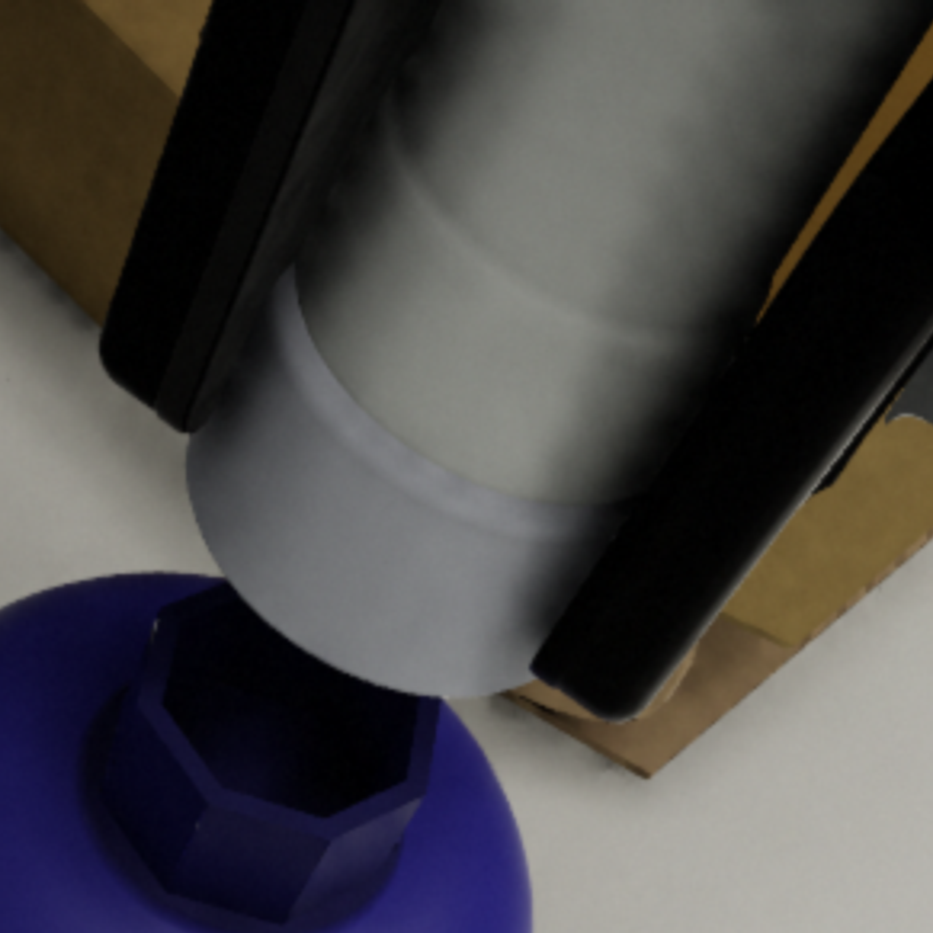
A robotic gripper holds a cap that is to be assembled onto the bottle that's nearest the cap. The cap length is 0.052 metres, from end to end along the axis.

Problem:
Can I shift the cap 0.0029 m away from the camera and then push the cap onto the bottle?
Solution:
No. That move goes the wrong way. Tilt the cap's upper end 5° towards the camera, pivoting on its bottom. Shift the cap 0.0029 m towards the camera. Then push it straight on.
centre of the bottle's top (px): (294, 699)
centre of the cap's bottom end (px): (391, 527)
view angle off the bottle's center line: 38°
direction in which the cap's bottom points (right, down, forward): [-0.43, 0.53, 0.73]
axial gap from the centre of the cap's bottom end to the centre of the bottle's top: 0.0147 m
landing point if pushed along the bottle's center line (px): (318, 669)
